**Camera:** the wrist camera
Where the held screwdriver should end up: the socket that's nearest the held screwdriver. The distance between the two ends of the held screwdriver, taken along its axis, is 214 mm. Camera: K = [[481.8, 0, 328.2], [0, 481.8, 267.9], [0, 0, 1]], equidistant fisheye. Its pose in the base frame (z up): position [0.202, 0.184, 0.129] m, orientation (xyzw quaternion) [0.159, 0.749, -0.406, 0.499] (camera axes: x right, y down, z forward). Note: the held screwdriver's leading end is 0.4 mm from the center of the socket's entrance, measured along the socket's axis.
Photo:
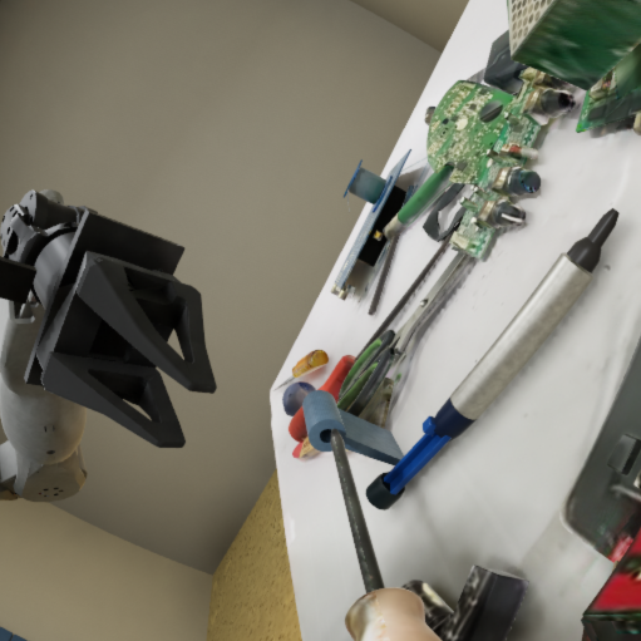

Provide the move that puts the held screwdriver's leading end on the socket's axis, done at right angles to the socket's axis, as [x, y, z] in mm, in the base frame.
[3.4, 2.4, 1.7]
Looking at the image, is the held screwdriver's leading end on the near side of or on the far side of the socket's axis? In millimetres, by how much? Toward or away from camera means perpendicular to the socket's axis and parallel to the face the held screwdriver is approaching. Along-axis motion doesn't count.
Near side, 1.9 mm
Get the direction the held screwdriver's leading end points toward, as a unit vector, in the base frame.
[0.58, -0.81, -0.02]
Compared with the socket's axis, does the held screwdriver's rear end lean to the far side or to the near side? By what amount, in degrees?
Near side, 1 degree
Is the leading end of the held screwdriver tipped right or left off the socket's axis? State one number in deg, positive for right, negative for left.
0
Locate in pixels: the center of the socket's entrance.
[327, 435]
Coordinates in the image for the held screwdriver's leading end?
[334, 431]
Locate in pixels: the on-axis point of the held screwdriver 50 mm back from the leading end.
[349, 481]
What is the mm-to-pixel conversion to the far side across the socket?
1.7
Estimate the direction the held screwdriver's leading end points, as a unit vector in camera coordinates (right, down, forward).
[-0.11, -0.12, 0.99]
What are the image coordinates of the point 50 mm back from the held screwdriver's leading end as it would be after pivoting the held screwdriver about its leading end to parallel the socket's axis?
[350, 482]
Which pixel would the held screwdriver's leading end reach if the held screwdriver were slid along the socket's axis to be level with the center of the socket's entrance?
[334, 430]
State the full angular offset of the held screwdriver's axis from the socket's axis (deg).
1 degree
